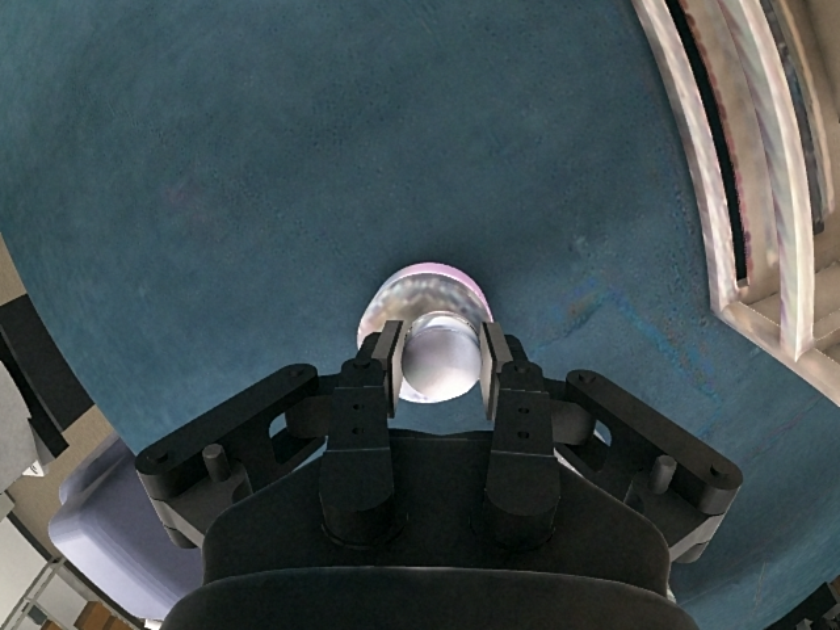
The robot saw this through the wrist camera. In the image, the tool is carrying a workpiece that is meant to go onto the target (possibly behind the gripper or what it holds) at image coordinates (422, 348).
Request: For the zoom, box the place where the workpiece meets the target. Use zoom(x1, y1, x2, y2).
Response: zoom(300, 190, 640, 530)
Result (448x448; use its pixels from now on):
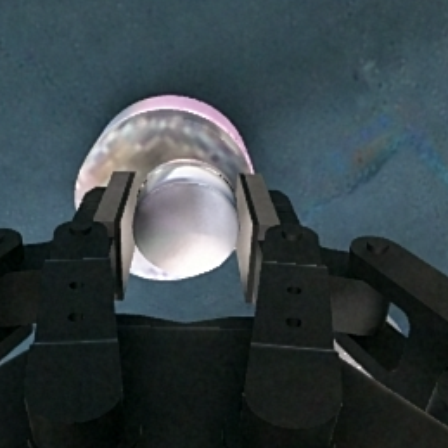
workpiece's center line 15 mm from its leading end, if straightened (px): (186, 225)
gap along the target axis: 0.0078 m
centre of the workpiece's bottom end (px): (186, 202)
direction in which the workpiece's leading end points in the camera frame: [0.07, -0.35, 0.93]
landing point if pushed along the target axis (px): (186, 192)

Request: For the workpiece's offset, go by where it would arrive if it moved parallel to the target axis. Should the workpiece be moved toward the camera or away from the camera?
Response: away from the camera

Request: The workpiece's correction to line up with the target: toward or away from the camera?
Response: Away
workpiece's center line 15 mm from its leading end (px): (185, 224)
